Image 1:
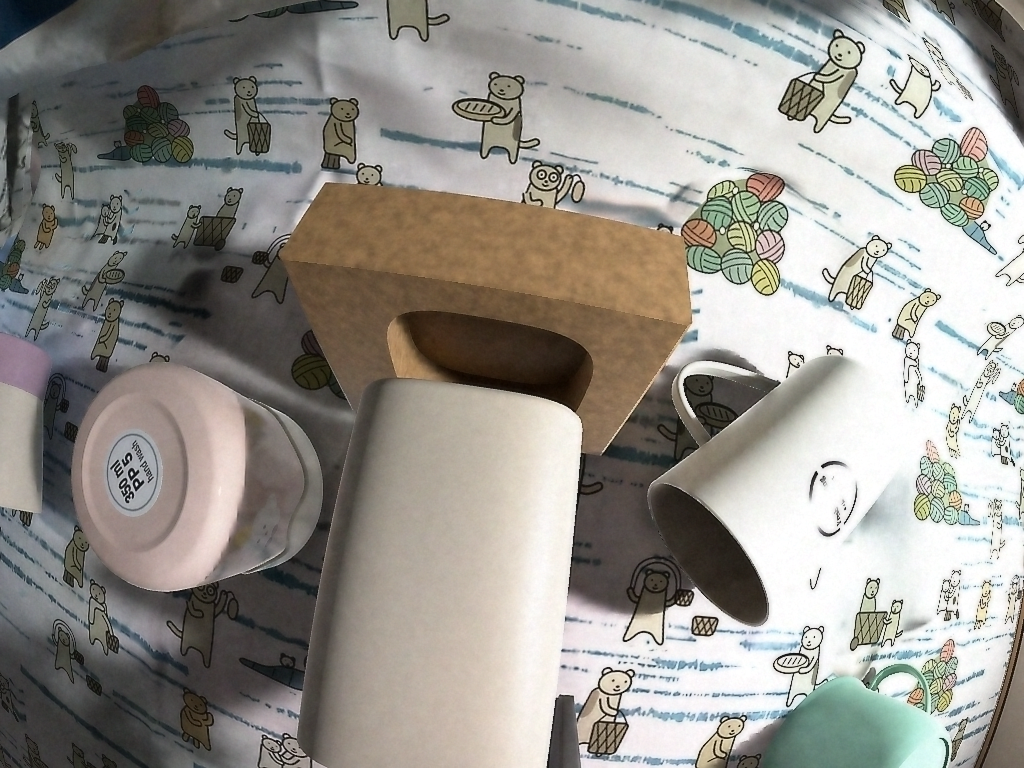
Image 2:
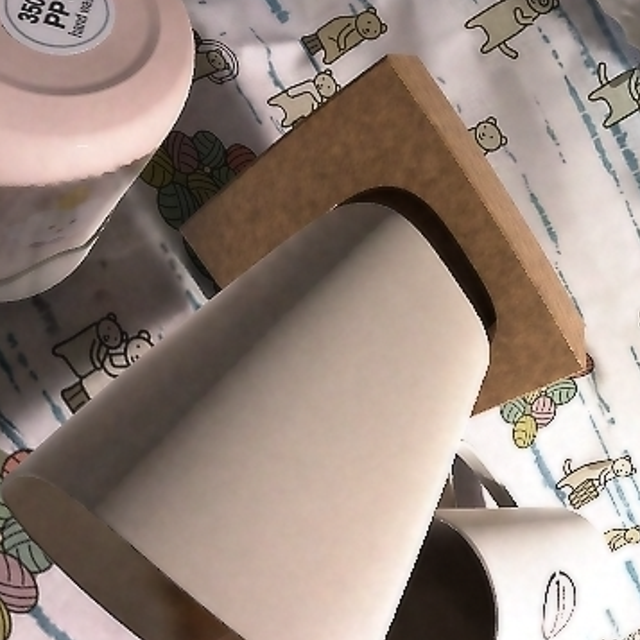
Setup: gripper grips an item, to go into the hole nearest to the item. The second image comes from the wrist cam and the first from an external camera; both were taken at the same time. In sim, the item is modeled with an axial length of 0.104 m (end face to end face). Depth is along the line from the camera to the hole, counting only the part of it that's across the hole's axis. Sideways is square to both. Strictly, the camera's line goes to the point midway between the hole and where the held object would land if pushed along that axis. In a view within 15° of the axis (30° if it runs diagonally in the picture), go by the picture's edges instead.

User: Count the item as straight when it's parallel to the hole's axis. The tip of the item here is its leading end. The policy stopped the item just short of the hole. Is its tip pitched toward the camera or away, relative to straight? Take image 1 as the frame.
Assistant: Its tip is pitched toward the camera.
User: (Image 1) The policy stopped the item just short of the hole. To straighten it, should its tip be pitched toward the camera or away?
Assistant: Its tip should be pitched away from the camera.
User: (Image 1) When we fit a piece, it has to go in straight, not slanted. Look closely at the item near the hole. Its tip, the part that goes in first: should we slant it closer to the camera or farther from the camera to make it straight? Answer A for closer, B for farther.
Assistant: B
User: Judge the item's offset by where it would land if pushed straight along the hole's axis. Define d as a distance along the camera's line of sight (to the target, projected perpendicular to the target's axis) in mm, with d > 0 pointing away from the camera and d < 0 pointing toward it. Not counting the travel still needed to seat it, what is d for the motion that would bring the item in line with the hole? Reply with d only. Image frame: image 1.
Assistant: 4
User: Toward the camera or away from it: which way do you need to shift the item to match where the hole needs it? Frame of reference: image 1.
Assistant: Away
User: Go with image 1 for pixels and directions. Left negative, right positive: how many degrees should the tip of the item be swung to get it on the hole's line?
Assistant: 2.7°
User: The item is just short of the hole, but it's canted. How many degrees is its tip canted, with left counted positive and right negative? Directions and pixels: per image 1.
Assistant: +2.7°
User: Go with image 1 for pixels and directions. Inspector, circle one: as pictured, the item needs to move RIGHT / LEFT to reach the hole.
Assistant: Right
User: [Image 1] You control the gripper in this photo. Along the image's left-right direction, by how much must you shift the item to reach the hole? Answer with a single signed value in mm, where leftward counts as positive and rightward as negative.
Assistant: -2 mm
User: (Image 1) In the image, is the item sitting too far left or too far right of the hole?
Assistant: Left
